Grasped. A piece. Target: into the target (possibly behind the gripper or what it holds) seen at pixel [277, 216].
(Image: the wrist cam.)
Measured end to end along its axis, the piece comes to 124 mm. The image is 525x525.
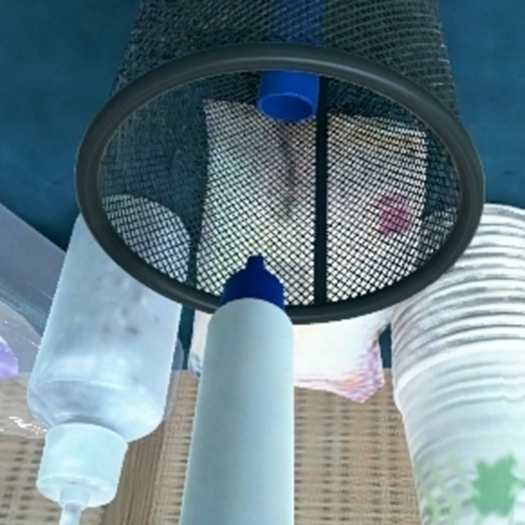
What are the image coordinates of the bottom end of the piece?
[255, 261]
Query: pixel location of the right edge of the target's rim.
[462, 230]
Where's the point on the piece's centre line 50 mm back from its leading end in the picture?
[242, 440]
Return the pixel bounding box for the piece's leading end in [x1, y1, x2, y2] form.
[245, 253, 264, 269]
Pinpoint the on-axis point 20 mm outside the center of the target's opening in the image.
[273, 291]
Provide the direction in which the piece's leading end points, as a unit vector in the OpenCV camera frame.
[0.01, -0.49, 0.87]
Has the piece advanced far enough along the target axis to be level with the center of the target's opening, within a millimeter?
No
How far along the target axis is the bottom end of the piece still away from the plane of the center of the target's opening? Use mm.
8 mm
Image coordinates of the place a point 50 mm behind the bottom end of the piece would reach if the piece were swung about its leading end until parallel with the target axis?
[235, 488]
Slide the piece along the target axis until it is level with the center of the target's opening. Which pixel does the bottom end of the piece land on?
[258, 232]
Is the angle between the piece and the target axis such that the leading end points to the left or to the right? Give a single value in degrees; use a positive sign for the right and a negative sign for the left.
-0.8
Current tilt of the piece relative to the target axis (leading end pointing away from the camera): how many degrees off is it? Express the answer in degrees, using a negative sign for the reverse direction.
17.1
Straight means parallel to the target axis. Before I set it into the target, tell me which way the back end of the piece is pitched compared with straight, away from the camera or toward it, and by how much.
Toward the camera by 17.1°
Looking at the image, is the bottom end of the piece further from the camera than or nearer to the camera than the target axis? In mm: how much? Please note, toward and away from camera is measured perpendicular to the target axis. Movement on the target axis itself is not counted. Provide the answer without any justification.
Further, 6 mm
